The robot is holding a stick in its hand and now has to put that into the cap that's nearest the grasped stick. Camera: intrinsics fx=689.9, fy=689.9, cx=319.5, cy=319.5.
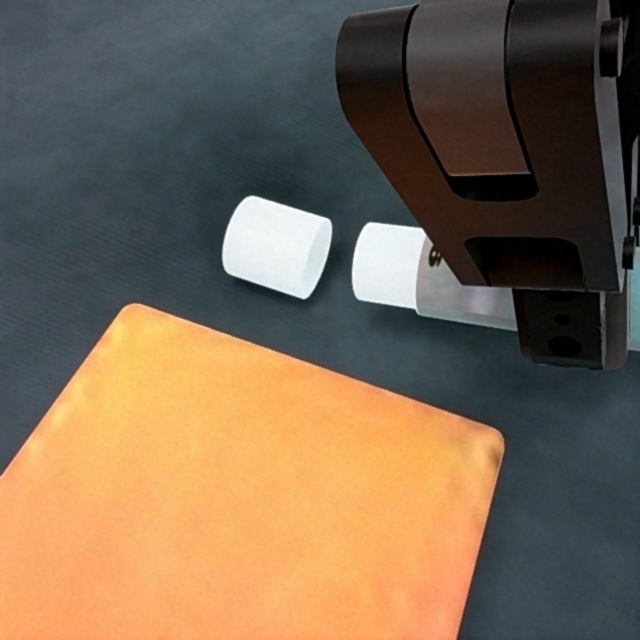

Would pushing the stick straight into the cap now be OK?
Not yet. Tilt the stick's rear end 9 degrees down in the image and 9 degrees away from the camera, pivoting on its leading end. Shift the stick 3.5 mm down in the image and 11.9 mm away from the camera. Then push it straight in.
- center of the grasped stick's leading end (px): [365, 261]
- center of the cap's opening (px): [316, 259]
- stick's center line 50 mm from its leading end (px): [567, 289]
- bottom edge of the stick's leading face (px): [359, 299]
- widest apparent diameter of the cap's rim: 73 px
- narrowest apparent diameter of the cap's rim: 17 px
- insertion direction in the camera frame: [-0.93, -0.32, 0.20]
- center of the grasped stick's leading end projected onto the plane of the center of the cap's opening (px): [310, 243]
